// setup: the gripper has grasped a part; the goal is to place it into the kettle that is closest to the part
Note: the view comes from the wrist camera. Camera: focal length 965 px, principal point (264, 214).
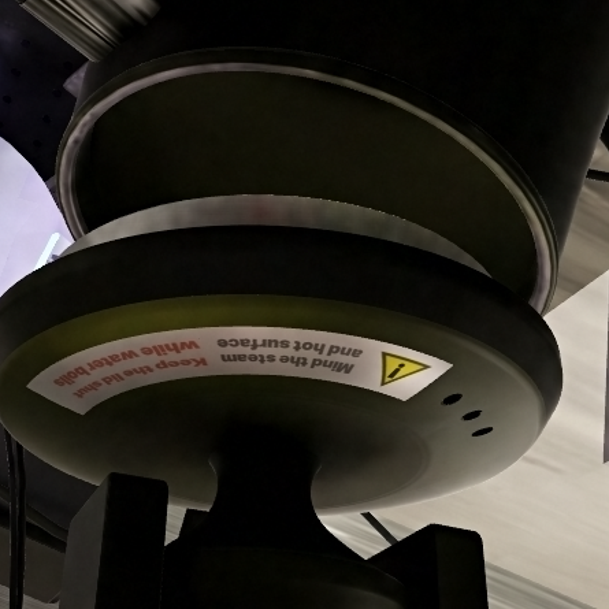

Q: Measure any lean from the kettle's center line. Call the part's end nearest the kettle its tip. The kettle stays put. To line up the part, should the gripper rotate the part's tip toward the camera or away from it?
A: Rotate the tip 3° away from the camera.
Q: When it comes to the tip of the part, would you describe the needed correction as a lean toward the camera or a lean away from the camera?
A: Away
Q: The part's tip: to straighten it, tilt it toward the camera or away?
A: Away, by 3°.
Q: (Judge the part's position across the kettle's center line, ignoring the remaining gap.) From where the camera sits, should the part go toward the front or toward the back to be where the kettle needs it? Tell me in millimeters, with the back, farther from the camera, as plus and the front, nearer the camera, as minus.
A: +1 mm
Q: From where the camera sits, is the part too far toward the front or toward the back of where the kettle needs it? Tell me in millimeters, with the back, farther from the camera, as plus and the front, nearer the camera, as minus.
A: -1 mm
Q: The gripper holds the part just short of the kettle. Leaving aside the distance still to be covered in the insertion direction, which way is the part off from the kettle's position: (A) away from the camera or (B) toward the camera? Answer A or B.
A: B
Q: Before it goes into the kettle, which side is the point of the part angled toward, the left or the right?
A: It's angled toward the left.
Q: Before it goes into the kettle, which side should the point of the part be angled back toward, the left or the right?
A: It should be angled back toward the right.
